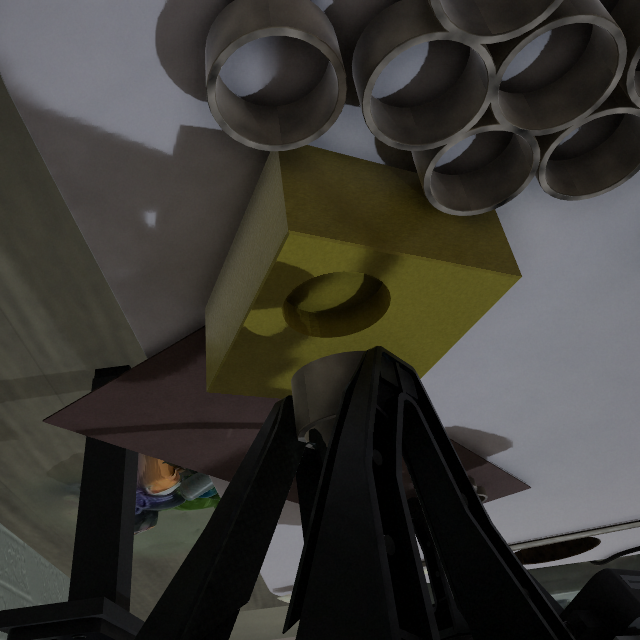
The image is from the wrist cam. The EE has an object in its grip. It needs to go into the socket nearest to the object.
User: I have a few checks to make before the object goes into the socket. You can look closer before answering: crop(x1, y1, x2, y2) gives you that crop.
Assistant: crop(250, 200, 480, 430)
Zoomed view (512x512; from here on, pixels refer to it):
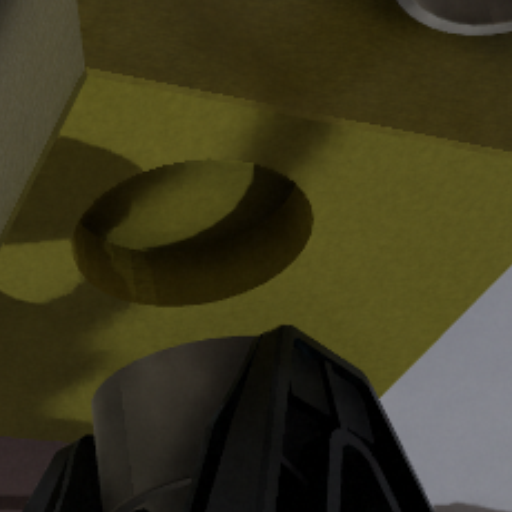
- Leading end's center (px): (215, 393)
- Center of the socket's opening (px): (193, 238)
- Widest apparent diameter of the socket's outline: 243 px
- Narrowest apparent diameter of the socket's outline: 142 px
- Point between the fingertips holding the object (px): (222, 429)
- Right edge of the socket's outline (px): (313, 217)
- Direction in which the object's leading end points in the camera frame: [-0.12, -0.86, 0.49]
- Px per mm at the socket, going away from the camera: 5.5
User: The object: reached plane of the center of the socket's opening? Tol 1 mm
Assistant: No
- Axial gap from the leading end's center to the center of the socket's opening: 17.7 mm
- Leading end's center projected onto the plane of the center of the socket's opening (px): (192, 253)
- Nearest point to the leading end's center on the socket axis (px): (217, 379)
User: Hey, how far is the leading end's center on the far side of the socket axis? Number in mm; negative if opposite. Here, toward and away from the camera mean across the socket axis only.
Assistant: 2.8
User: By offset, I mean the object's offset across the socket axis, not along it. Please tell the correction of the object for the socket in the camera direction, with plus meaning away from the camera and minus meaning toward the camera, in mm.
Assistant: -2.8 mm
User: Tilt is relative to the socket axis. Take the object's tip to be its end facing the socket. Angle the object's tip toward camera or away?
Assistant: away
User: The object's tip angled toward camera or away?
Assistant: toward
